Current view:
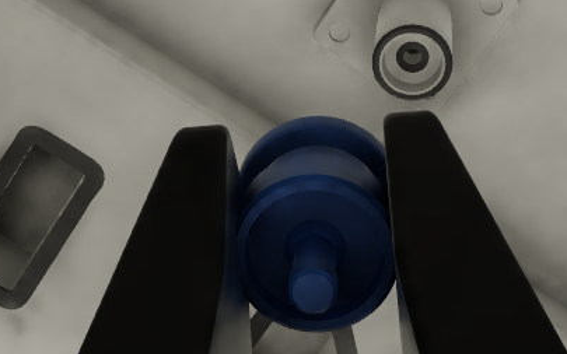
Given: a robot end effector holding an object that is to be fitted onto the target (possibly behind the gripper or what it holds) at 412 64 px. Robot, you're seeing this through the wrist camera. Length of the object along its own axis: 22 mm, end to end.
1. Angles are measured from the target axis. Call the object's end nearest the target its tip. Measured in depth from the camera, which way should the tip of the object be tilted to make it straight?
Toward the camera

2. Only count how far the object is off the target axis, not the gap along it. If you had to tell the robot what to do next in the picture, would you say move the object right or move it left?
I'd say move it right.

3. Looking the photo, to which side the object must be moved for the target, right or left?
Right

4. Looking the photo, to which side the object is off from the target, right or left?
Left

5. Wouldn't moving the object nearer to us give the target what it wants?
Yes

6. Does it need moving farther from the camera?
No.

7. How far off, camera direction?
2.7 mm too far from the camera.

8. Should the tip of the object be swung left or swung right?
It should be swung right.
